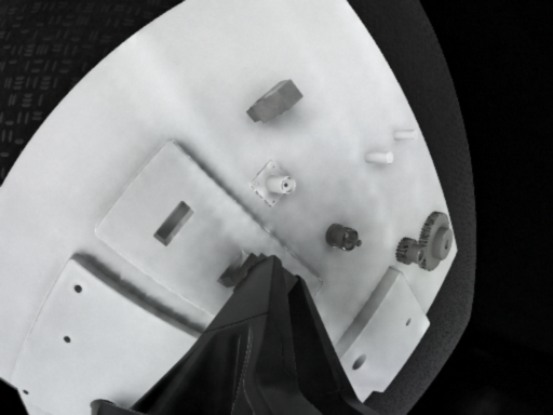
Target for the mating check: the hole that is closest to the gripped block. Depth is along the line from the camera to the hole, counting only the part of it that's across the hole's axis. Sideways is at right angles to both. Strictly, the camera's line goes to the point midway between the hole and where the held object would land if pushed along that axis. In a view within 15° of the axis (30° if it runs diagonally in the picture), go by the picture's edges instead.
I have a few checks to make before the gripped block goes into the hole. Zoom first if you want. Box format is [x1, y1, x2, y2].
[170, 200, 280, 310]
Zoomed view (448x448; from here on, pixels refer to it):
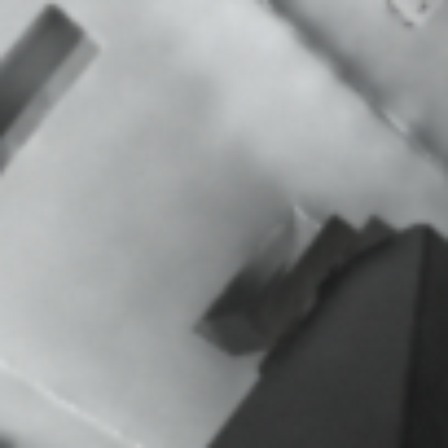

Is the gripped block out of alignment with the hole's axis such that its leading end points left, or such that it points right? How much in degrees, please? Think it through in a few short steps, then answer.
Leading end at [315, 286]
10 mm back along its center line: [352, 318]
If it were straight, that would be at [351, 319]
The difference has a component of 1.4 px right
At about 9.07 px/mm, that's 1.4 / 9.07 = 0.2 mm
Its rear end leans asin(0.2 / 10) = 1° that way, so its leading end points left
Final answer: 1° left
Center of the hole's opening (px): [272, 290]
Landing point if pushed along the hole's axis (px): [310, 281]
